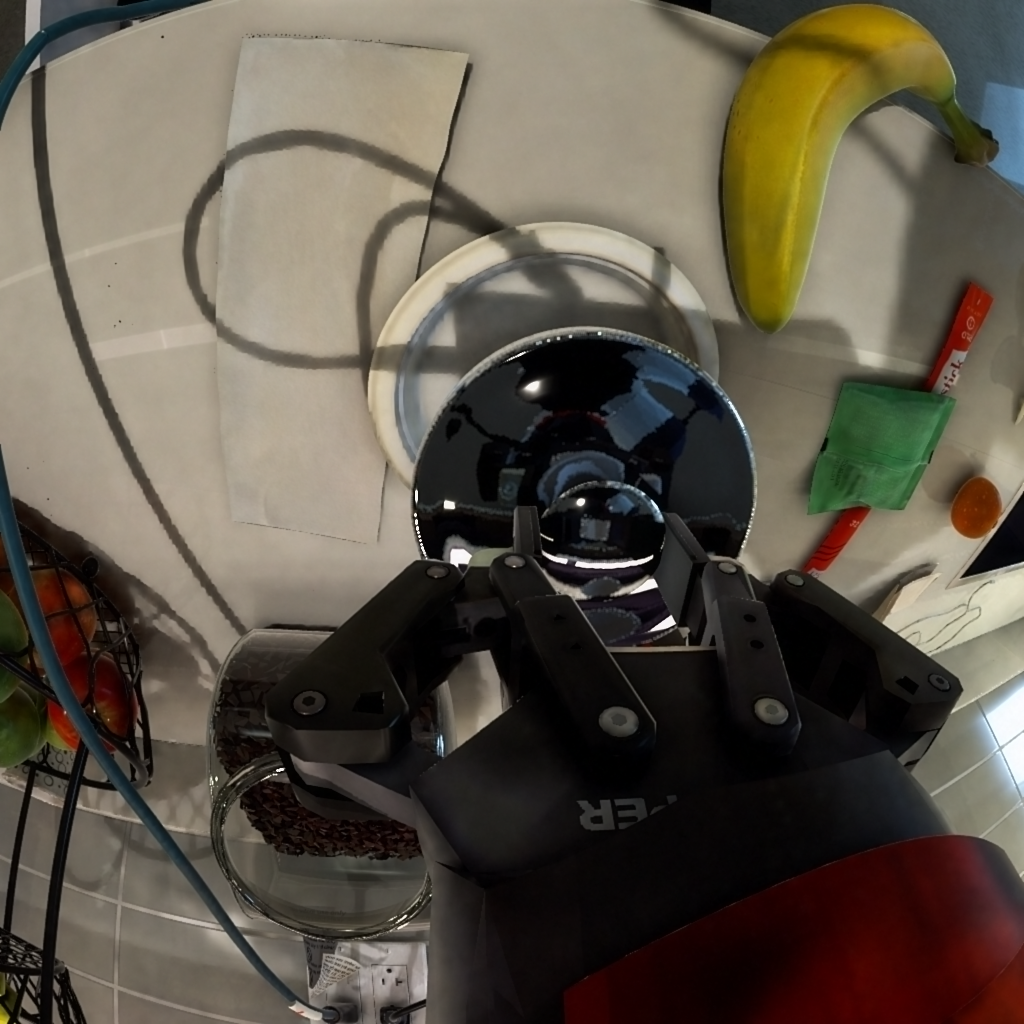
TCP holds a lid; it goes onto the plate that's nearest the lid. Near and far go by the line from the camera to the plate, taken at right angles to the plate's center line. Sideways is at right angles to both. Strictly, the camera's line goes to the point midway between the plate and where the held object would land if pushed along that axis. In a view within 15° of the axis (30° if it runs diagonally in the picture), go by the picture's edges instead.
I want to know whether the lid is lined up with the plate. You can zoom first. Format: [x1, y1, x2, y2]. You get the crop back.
[220, 100, 850, 730]
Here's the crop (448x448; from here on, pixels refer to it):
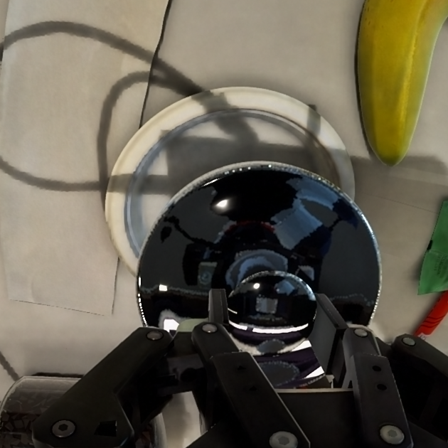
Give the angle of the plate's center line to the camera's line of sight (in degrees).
33 deg
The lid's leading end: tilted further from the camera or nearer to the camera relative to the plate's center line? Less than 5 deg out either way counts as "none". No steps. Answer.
further
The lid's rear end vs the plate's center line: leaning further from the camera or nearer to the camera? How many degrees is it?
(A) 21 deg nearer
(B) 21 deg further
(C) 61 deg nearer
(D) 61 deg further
A
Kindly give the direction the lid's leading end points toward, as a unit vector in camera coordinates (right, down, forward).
[0.01, -0.39, 0.92]
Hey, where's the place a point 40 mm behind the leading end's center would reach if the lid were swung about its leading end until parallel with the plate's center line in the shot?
(278, 338)
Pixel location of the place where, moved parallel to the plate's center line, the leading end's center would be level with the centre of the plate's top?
(246, 246)
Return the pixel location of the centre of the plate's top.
(238, 217)
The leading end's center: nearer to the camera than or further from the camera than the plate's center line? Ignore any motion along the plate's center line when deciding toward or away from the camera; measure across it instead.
further
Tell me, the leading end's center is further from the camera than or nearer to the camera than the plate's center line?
further
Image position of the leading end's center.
(259, 282)
